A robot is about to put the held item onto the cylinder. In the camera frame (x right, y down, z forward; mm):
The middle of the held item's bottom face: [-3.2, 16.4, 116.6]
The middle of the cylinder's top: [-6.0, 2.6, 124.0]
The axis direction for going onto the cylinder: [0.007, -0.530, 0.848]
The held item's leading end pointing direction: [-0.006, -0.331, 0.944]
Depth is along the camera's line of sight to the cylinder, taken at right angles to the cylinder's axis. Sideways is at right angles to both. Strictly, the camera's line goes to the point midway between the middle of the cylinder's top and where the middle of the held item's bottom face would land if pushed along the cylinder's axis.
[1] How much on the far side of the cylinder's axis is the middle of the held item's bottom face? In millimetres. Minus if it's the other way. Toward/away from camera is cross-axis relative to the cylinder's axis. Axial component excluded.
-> +7.6
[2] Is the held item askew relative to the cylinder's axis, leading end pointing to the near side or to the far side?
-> far side
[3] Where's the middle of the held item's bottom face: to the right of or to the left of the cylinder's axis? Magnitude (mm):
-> 3.5 mm right
